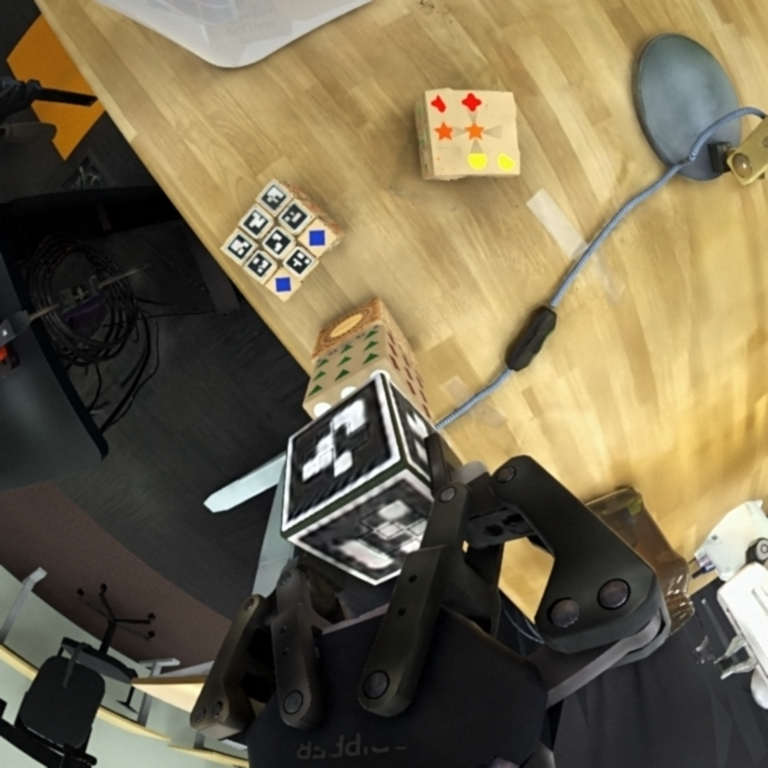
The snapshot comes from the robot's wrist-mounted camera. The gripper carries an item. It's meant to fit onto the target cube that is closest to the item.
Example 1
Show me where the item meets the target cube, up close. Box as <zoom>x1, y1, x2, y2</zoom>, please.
<zoom>200, 270, 580, 650</zoom>
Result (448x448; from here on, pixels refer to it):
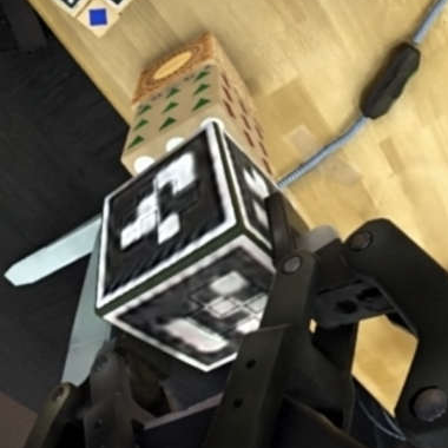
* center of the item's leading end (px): (199, 201)
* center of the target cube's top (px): (200, 177)
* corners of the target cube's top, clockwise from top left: (120, 162), (219, 104), (277, 190), (184, 237)
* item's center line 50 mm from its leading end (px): (215, 303)
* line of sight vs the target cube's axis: 33.2 degrees
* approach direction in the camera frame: [-0.04, -0.47, 0.88]
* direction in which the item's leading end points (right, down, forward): [-0.13, -0.54, 0.83]
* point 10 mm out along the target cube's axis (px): (200, 189)
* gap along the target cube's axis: 36 mm
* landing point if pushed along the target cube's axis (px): (199, 154)
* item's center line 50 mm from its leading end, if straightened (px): (200, 295)
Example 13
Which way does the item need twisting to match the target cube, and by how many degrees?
Clockwise, 5.9°
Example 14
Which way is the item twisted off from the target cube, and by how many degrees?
Counterclockwise, 5.9°
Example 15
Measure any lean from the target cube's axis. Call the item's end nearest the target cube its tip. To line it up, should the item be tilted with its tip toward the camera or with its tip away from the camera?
Tilt it 5.0° with its tip away from the camera.
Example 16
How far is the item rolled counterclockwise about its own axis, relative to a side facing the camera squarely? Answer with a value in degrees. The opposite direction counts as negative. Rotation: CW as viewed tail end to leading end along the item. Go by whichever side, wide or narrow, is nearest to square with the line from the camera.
31.9
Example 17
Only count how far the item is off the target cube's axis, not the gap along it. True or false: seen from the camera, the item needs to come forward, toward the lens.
False
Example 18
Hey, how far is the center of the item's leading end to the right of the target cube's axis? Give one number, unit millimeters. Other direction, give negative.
-1
